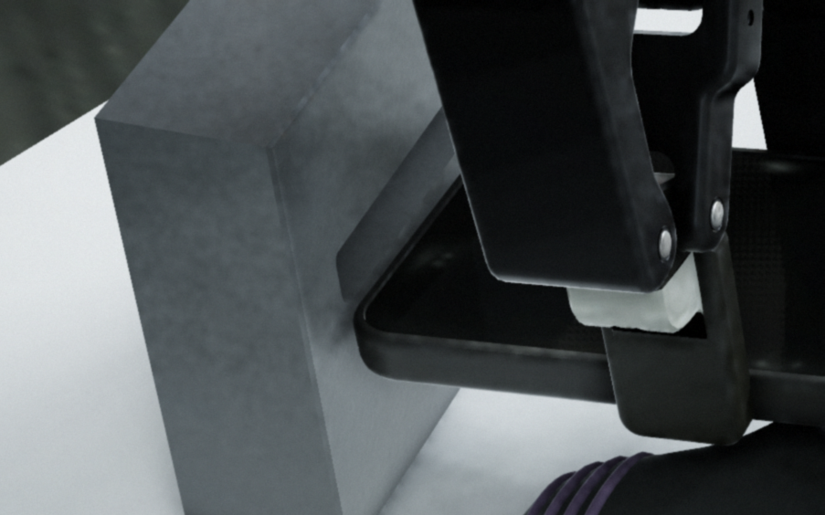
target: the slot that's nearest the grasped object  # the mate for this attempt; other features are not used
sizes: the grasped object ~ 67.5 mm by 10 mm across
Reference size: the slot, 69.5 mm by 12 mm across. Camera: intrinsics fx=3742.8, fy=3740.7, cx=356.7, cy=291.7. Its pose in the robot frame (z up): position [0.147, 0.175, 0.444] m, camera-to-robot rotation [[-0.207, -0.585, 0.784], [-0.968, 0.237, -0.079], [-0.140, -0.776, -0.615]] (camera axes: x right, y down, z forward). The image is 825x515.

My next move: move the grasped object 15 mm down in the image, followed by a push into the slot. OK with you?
Not yet. That move goes the wrong way. Tilt the grasped object's rear end 5° down in the image and 3° away from the camera, pivoting on its leading end. Turn it 4° counterclockwise, as seen from its rear end. Shift the grasped object 15 mm up in the image. Then push it straight in.

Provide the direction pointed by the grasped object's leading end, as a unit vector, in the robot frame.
[0.60, 0.80, -0.10]

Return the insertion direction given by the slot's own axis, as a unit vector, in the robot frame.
[0.61, 0.79, 0.00]

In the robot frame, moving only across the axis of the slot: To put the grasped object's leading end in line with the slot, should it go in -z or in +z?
+z

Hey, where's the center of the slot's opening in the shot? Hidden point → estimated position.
[424, 164]

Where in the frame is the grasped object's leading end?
[419, 249]

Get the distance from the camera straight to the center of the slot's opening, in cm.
66.0 cm

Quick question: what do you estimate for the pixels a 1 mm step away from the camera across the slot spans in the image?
2.3

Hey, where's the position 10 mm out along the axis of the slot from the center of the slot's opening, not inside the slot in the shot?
[475, 173]

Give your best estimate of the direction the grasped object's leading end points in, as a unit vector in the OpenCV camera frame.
[-0.88, -0.08, 0.46]

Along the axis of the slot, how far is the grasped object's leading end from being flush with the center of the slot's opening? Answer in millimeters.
2 mm

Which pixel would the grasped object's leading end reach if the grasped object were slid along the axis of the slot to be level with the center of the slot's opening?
[409, 247]

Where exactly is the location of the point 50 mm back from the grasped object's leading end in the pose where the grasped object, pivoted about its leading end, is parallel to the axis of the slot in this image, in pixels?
[684, 297]
